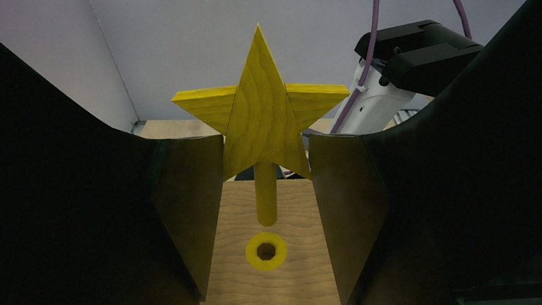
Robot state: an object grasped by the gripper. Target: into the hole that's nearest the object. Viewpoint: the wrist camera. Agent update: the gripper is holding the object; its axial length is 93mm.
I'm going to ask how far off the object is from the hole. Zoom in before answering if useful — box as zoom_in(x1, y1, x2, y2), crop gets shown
zoom_in(200, 170, 320, 290)
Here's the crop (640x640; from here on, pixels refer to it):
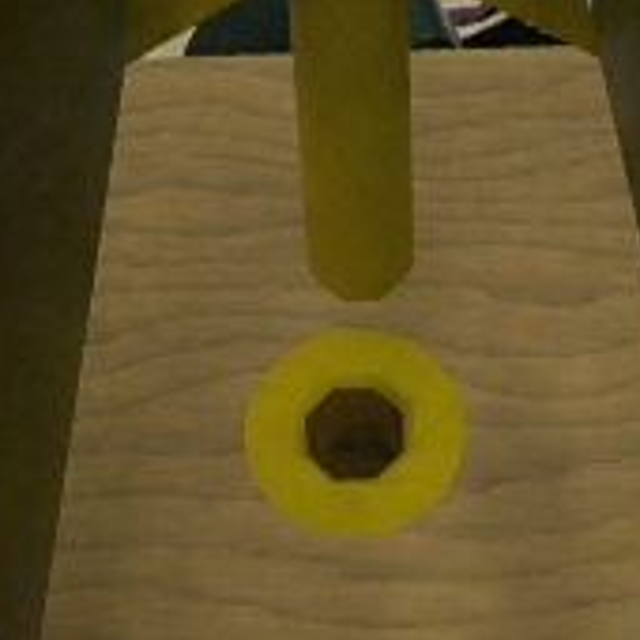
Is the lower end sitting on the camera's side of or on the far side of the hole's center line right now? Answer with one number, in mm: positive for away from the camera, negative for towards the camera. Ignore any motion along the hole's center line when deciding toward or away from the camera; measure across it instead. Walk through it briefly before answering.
Lower end at (362, 274), hole at (354, 428)
Gap along the axis ≈ 29.7 mm
Pushed straight in, it lands at (370, 425)
Its miss has a component of 1.3 px away from the camera
Scale that way ≈ 8.59 px/mm
Offset = 1.3 / 8.59 = 0.2 mm
=> 0.2
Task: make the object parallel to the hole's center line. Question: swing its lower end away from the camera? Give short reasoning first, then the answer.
Lower end at (362, 274)
30 mm back along its center line: (349, 13)
If it were straight, that would be at (351, 71)
The difference has a component of 64.6 px away from the camera
At about 8.99 px/mm, that's 64.6 / 8.99 = 7.2 mm
Its top leans asin(7.2 / 30) = 14° that way, so its lower end points towards the camera
=> yes
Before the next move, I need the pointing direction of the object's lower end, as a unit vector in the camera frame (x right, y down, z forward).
[0.03, 0.87, 0.50]
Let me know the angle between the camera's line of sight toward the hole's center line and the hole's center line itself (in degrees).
27
